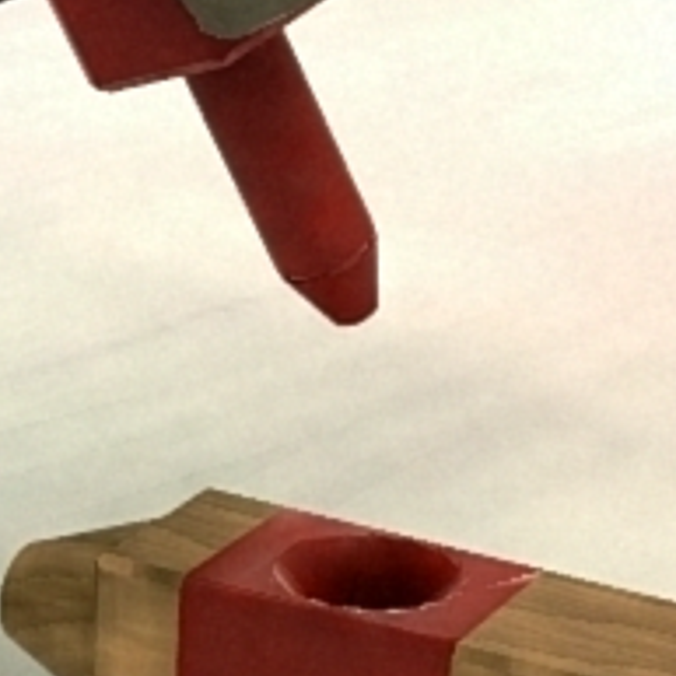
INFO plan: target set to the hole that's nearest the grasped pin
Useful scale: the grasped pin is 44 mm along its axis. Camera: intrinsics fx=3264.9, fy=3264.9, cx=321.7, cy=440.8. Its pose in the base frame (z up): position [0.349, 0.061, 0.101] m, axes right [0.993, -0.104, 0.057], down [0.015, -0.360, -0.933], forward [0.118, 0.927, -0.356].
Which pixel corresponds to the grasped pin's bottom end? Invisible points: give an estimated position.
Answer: [357, 316]
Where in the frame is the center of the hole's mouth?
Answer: [367, 571]
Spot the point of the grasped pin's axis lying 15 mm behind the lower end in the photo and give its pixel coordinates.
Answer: [264, 118]
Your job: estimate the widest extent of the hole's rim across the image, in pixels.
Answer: 169
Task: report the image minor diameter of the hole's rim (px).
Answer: 66
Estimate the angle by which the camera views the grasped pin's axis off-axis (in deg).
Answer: 67
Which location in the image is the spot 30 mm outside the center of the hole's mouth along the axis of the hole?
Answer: [396, 142]
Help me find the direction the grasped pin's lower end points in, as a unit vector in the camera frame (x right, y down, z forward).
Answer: [0.40, 0.82, 0.42]
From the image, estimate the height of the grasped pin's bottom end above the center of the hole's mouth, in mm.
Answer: 18.8
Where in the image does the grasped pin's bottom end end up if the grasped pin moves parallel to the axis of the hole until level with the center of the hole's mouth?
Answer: [340, 581]
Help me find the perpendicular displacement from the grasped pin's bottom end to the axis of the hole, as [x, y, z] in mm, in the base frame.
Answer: [2.0, 1.7, 0.0]
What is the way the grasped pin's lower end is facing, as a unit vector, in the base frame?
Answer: [0.46, 0.05, -0.89]
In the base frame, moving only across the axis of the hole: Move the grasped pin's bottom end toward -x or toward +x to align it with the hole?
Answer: +x
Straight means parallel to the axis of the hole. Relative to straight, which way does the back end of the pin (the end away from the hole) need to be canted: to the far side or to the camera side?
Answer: Far side
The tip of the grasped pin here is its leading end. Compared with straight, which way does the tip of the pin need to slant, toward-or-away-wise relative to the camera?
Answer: Toward the camera
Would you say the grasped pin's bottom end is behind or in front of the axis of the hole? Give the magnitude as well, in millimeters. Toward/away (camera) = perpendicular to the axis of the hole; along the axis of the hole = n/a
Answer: 2.0 mm in front
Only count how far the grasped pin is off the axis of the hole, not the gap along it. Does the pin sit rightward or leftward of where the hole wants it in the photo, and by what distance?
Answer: Leftward, 1.7 mm
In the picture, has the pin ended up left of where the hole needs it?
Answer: Yes
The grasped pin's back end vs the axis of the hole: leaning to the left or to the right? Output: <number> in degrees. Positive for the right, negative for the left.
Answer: -26
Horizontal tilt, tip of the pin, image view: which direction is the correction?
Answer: Left
